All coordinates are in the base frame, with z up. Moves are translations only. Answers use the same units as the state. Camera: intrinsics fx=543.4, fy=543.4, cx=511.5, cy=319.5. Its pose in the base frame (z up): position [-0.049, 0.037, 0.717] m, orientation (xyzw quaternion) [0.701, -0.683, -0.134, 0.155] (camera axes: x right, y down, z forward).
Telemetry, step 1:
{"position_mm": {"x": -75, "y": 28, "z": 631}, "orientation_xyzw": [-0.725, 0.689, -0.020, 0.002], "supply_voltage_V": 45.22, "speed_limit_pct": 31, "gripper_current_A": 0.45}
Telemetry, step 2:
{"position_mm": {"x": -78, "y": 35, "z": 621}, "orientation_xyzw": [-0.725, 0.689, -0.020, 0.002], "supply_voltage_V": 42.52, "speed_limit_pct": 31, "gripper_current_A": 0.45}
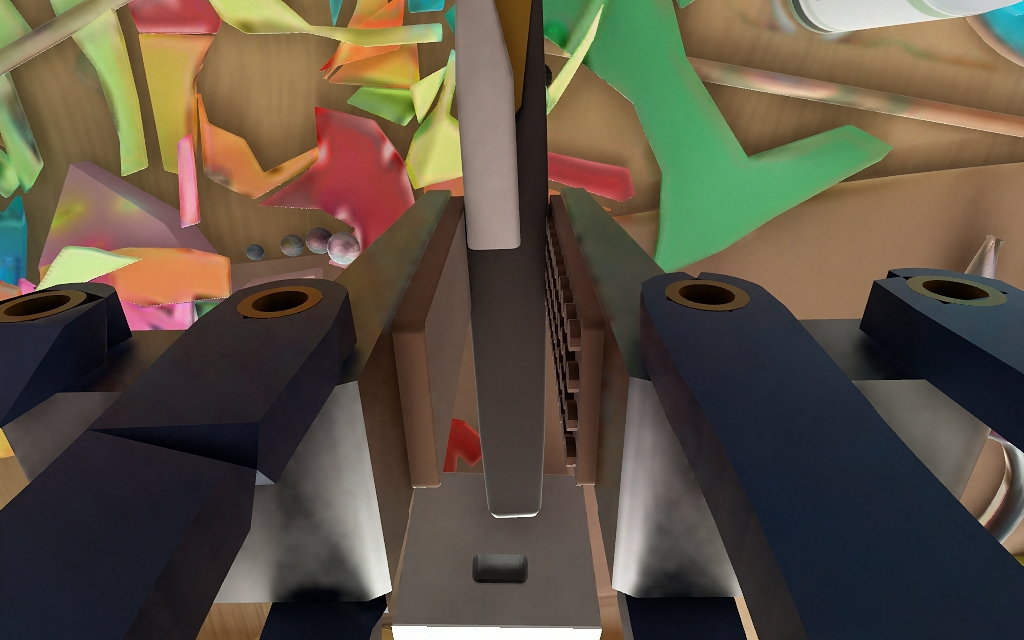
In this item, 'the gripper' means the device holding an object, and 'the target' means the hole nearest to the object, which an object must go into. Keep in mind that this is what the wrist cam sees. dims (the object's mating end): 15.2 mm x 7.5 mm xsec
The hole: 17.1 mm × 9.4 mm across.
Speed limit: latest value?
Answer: 31%
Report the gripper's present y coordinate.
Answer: 35 mm
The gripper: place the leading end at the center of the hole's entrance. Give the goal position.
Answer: {"x": -103, "y": 39, "z": 620}
